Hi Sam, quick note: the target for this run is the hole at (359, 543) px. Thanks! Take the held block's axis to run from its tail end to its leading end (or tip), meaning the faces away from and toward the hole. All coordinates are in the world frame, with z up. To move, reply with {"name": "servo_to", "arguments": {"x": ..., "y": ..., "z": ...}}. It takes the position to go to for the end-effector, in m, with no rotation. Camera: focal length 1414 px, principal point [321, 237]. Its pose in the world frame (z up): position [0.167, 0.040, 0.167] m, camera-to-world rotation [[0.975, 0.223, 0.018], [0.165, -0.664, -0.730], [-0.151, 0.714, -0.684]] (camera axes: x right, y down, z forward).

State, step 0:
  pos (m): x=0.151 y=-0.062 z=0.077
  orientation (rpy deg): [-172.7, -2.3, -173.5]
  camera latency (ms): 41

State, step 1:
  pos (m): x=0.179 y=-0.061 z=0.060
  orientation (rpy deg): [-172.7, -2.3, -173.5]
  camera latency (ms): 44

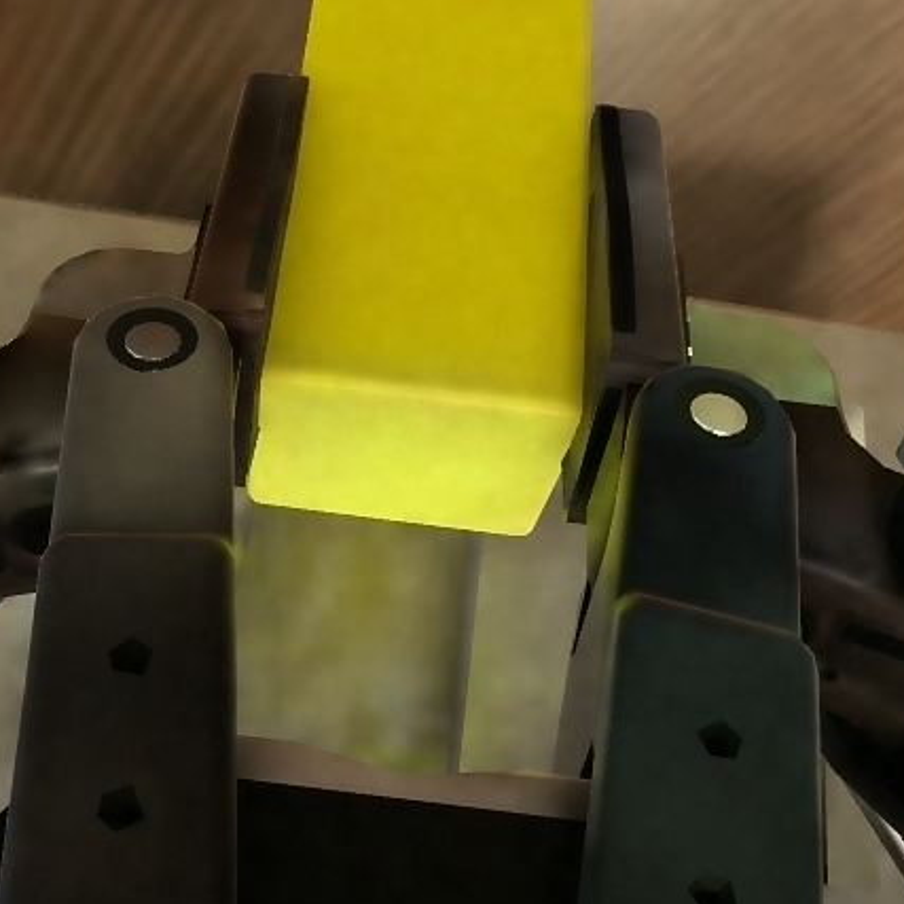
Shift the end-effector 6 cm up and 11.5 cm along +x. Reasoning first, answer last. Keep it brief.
Now at x=0.179 y=-0.061 z=0.060
Move by x=0.115 y=0.000 z=0.060
x: 0.179 + 0.115 = 0.294
y: -0.061 + 0.000 = -0.061
z: 0.060 + 0.060 = 0.120
So: {"name": "servo_to", "arguments": {"x": 0.294, "y": -0.061, "z": 0.120}}

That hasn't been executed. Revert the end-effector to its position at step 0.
{"name": "servo_to", "arguments": {"x": 0.151, "y": -0.062, "z": 0.077}}

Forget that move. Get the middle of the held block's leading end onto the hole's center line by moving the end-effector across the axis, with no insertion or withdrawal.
{"name": "servo_to", "arguments": {"x": 0.178, "y": -0.066, "z": 0.082}}
